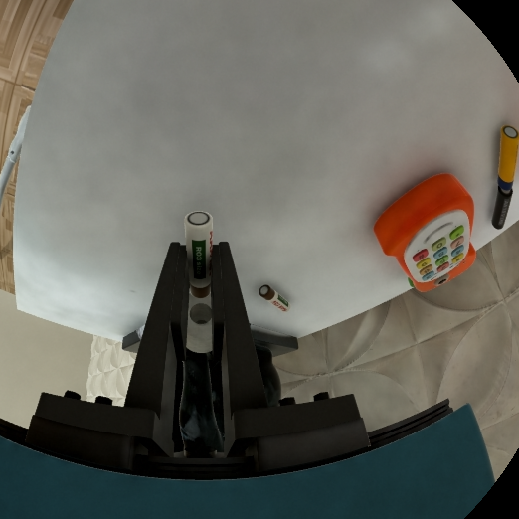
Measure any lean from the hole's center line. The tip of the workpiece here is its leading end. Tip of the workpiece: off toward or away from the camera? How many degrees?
Toward, 7°
